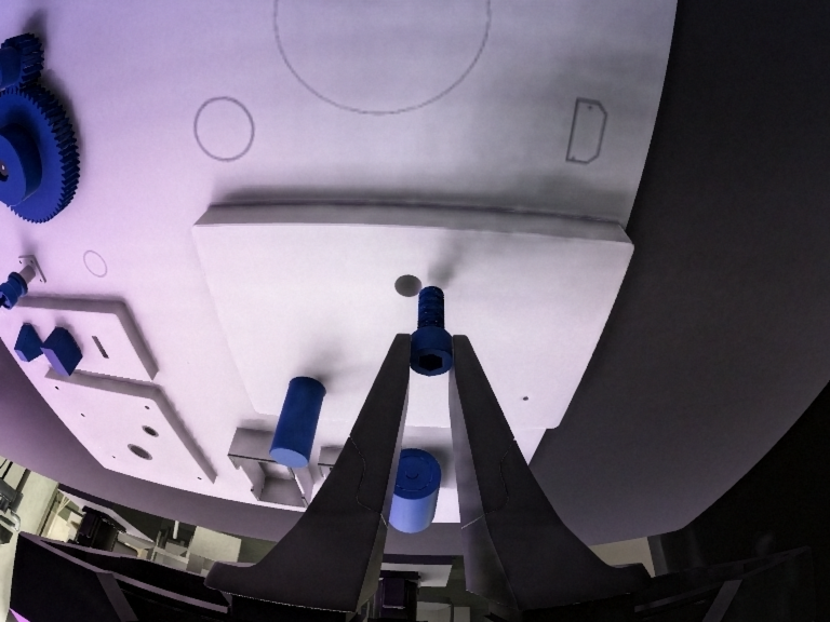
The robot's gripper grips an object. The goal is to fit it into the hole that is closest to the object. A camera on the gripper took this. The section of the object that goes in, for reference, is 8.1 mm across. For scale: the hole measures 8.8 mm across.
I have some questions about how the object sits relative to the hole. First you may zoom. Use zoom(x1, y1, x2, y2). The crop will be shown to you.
zoom(370, 250, 500, 380)
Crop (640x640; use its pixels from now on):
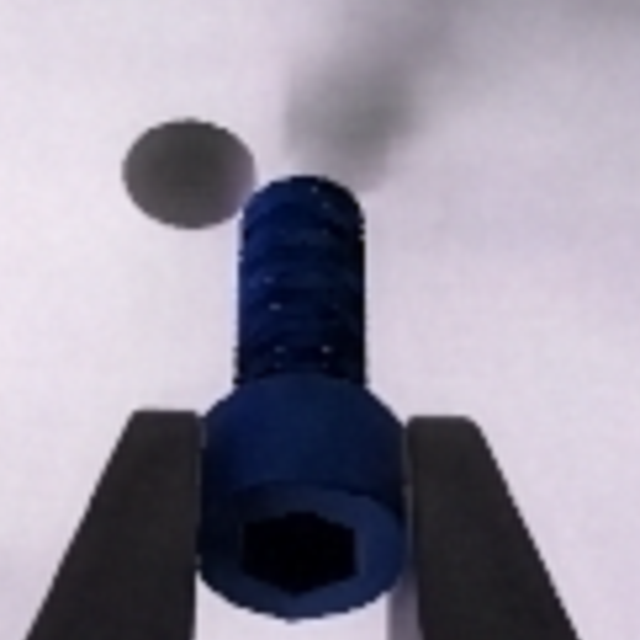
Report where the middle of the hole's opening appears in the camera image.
(190,176)
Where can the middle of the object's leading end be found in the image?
(302,217)
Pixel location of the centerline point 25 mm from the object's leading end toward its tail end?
(300,507)
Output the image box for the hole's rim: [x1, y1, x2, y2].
[124, 121, 255, 228]
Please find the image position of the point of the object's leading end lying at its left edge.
(239,214)
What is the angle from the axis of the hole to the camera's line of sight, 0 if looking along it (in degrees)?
37°
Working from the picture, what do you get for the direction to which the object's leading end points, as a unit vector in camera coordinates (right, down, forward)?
[0.03, -0.69, 0.73]
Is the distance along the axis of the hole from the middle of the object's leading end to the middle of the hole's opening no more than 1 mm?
No
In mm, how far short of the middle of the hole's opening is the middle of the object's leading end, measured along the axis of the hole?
4.9 mm
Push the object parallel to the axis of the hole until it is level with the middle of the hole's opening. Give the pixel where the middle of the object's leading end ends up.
(302,172)
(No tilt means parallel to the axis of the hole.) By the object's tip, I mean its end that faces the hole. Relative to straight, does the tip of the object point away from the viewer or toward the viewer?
toward
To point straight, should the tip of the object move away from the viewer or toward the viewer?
away
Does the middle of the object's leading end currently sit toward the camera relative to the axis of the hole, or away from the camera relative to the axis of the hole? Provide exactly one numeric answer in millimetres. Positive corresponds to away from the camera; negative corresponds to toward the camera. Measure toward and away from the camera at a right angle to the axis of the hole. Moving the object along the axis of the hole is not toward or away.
-0.7
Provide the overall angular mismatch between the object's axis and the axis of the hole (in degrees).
3°
